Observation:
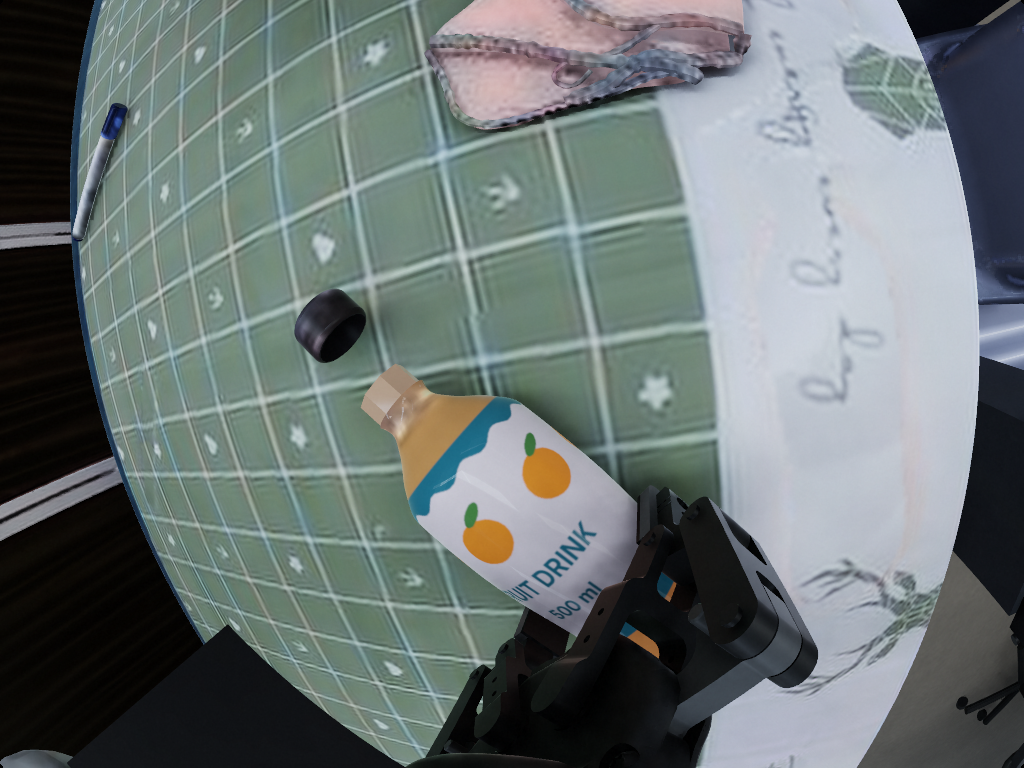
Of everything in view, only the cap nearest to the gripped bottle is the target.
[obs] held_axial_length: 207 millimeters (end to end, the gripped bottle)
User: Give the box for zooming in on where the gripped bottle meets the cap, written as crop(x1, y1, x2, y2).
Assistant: crop(270, 250, 570, 550)
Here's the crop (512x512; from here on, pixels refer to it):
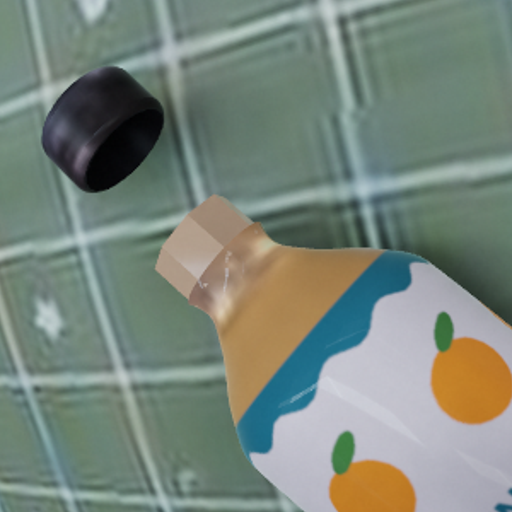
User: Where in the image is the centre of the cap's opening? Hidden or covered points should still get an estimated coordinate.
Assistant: [125, 150]
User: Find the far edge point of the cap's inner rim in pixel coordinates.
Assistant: [139, 164]
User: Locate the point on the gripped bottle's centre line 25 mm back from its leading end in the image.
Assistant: [266, 300]
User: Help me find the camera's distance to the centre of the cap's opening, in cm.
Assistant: 19.2 cm
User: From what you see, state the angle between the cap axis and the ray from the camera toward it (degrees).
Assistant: 66
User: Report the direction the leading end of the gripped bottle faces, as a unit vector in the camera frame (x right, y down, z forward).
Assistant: [-0.77, -0.64, 0.05]
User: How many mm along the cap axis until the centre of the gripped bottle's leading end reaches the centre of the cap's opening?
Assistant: 27 mm
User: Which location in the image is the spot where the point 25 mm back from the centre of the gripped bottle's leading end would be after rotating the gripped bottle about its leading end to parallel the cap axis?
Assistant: [265, 301]
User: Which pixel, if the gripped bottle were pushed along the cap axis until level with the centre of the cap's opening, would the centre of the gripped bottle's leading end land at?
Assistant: [115, 161]
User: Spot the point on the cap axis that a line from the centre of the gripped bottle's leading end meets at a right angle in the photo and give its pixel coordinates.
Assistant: [200, 220]
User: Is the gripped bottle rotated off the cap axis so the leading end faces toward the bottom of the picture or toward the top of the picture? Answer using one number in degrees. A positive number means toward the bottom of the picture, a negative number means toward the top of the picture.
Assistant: 1
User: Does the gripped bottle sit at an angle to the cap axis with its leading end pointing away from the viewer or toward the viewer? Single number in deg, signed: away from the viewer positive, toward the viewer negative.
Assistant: -1
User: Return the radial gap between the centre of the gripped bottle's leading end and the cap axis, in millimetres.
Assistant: 4
